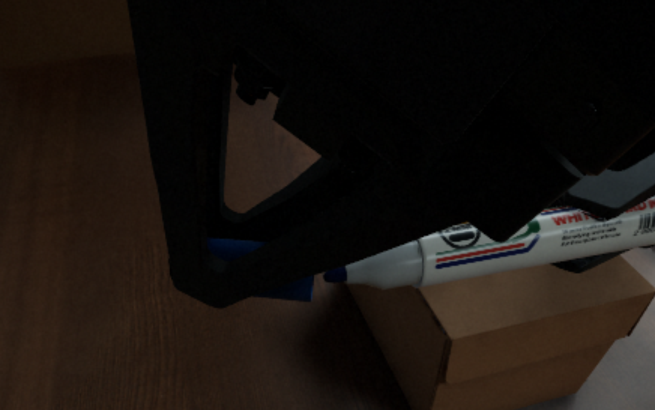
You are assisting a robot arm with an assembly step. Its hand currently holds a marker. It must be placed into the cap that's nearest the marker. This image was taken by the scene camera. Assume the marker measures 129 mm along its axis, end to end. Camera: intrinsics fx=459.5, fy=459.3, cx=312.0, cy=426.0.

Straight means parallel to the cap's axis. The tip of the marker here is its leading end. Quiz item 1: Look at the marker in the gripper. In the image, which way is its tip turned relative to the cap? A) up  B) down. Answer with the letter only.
B

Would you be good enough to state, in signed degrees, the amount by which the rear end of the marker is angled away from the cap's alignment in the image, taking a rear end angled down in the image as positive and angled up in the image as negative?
-15°
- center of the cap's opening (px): (313, 274)
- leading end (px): (323, 277)
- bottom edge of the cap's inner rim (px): (311, 299)
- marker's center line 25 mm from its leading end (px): (405, 262)
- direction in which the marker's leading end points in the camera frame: [-0.97, 0.21, -0.11]
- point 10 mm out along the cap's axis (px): (347, 278)
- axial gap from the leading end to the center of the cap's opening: 2.9 mm
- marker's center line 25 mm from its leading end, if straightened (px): (409, 285)
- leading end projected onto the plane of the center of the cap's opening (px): (313, 276)
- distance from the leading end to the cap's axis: 0.7 mm
